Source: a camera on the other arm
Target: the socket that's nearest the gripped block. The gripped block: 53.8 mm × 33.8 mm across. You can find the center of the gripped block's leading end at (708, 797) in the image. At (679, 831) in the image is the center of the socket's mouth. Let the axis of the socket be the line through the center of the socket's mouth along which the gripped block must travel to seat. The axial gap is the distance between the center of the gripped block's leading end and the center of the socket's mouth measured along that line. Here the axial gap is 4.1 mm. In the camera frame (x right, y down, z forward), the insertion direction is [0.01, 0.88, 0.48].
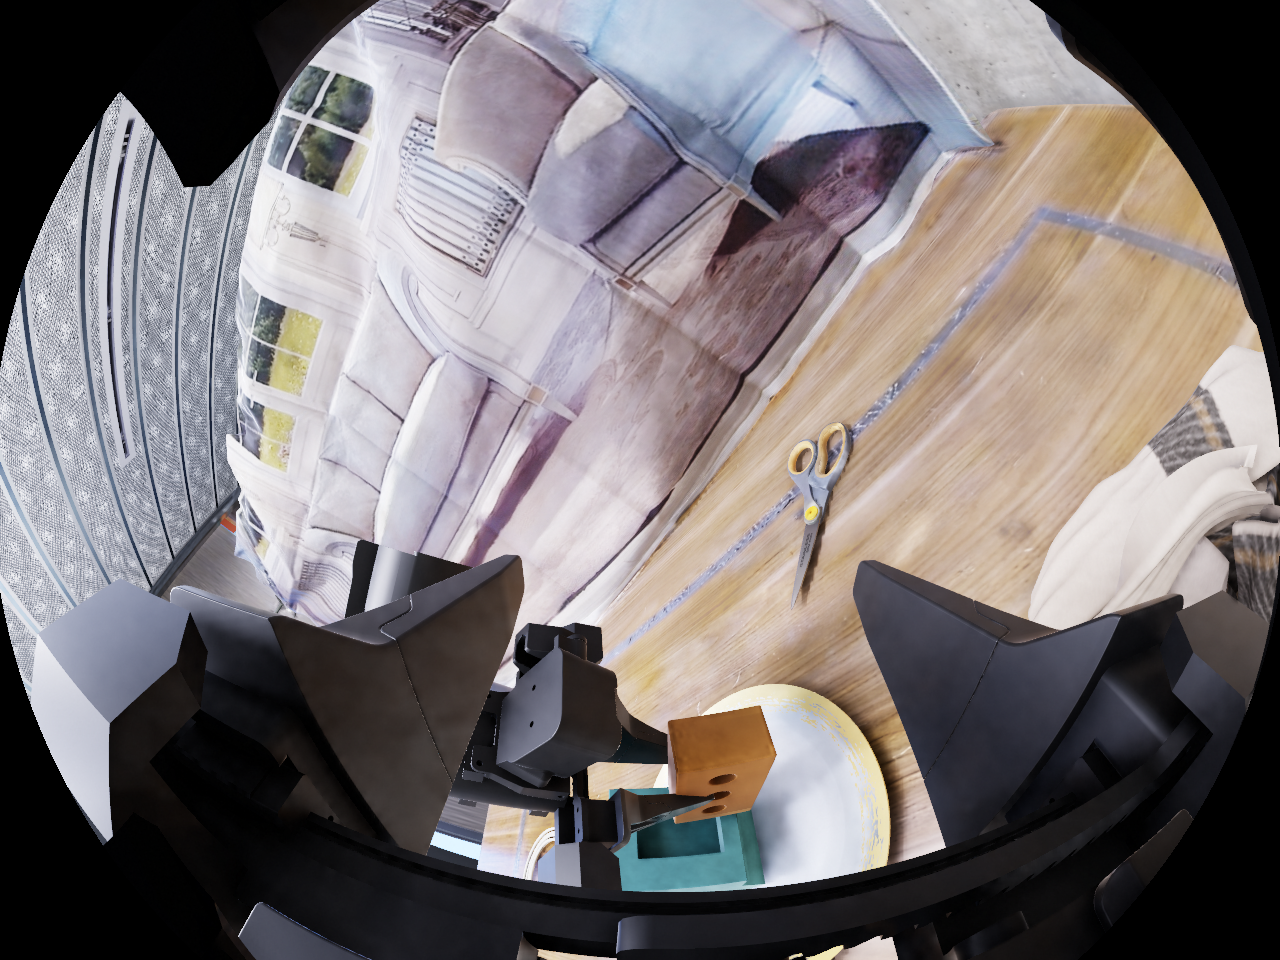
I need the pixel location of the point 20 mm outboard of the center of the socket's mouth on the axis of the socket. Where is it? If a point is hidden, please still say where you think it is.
(681, 824)
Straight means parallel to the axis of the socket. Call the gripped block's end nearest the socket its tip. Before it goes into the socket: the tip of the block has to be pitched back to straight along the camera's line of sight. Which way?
Toward the lens
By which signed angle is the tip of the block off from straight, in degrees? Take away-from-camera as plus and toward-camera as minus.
+2°
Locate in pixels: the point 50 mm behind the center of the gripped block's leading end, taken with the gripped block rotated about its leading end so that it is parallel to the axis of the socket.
(717, 770)
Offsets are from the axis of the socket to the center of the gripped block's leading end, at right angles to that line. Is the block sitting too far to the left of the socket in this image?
No
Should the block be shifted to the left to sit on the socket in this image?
Yes
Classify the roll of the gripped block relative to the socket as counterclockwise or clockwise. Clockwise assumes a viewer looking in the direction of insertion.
Counterclockwise
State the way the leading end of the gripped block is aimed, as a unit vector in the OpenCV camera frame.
[0.05, 0.87, 0.50]
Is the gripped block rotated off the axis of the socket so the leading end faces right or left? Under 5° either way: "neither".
neither
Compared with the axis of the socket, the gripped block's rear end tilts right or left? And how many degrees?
Left, 2°
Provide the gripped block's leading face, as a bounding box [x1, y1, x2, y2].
[667, 770, 750, 824]
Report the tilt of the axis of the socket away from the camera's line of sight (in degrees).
17°
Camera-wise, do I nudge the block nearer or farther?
nearer
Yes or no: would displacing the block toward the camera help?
Yes
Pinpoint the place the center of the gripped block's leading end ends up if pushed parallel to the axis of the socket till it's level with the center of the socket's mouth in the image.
(708, 799)
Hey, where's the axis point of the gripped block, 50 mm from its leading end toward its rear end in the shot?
(714, 772)
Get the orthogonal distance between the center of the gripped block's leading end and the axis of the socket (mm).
33.0 mm
